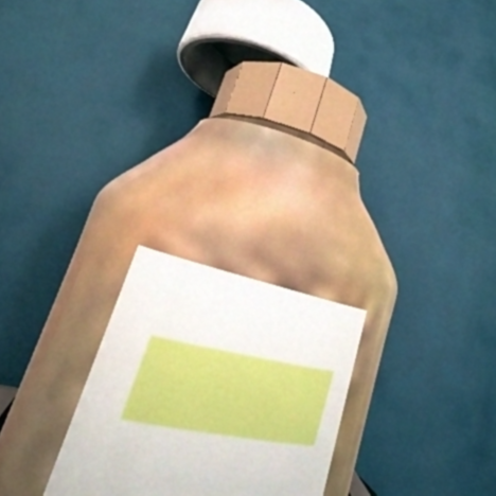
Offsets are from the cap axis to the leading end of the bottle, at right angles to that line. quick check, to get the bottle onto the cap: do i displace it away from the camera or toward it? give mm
away from the camera, 8.8 mm
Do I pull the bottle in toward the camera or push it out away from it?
Push it out away from the camera, 8.8 mm.
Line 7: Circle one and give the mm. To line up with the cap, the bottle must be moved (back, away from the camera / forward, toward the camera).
Back, away from the camera, 8.8 mm
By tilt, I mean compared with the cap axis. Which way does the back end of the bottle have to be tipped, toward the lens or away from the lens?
Toward the lens
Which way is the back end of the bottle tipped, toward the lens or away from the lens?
Away from the lens
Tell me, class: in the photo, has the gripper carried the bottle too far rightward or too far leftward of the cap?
It has carried it too far rightward.
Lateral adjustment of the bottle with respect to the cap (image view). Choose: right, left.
Left
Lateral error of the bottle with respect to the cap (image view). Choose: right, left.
Right
